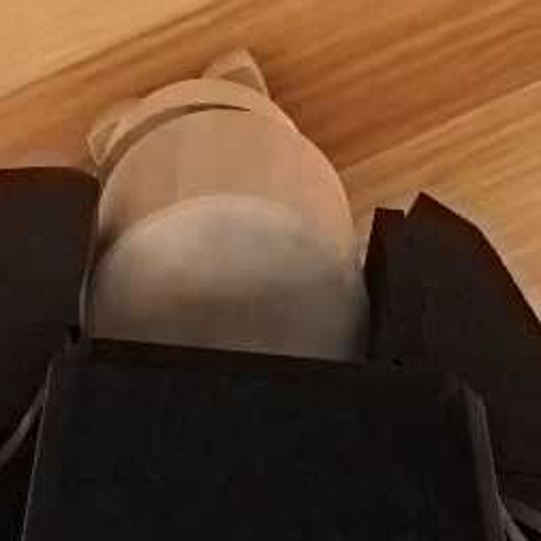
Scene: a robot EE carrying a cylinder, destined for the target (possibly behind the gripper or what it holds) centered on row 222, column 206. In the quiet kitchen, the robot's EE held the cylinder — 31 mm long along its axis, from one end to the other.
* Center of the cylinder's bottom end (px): [224, 227]
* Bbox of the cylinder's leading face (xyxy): [98, 106, 349, 342]
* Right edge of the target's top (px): [328, 221]
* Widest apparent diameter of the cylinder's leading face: 252 px
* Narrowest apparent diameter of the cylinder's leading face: 235 px
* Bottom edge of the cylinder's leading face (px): [225, 342]
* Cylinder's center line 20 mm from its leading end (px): [225, 293]
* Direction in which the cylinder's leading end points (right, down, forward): [-0.05, -0.35, 0.94]
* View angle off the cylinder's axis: 20°
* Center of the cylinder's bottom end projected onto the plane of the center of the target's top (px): [223, 219]

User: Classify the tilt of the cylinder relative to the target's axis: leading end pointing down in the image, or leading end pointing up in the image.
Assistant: Up

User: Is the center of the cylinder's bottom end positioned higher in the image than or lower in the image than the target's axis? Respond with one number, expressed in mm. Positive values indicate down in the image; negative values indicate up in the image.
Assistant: -0.4
